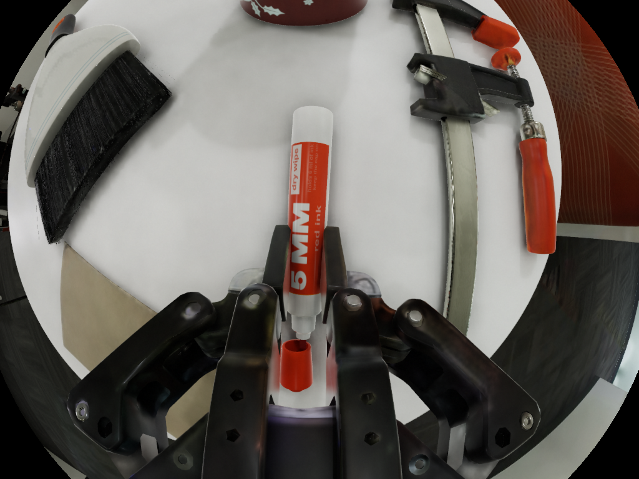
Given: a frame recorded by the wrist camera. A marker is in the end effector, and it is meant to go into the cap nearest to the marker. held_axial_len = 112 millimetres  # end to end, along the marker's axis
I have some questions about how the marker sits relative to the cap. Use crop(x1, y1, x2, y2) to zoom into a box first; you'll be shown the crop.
crop(250, 290, 350, 390)
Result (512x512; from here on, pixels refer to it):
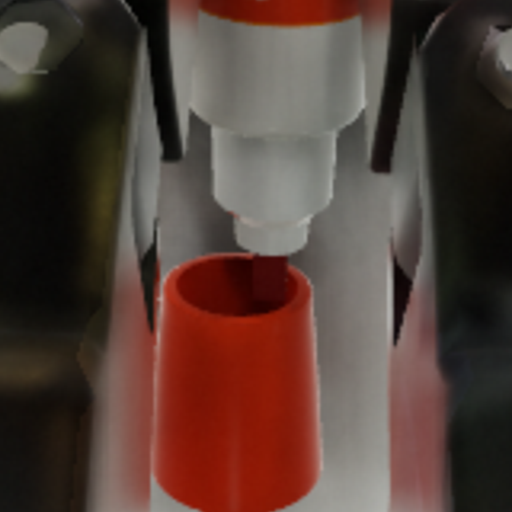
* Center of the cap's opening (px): (237, 285)
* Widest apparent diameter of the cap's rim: 121 px
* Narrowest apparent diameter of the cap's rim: 59 px
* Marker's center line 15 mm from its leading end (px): (273, 157)
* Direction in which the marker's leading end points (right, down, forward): [-0.05, 0.99, 0.11]
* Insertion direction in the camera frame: [-0.04, 1.00, 0.08]
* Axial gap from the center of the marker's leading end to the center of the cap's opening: 1 mm
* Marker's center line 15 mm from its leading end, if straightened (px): (273, 155)

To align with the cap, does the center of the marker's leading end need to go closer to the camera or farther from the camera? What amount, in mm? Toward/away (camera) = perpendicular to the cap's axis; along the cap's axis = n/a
2 mm farther

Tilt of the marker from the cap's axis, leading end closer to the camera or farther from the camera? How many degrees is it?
2° farther

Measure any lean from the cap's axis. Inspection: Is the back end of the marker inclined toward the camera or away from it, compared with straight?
The back end is inclined 2° toward the camera.

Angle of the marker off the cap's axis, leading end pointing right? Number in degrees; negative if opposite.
0

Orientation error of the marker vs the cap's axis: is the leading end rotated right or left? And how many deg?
0°

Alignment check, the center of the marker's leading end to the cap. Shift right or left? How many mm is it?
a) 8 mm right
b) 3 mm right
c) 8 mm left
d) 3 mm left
d

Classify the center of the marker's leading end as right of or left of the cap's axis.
Right
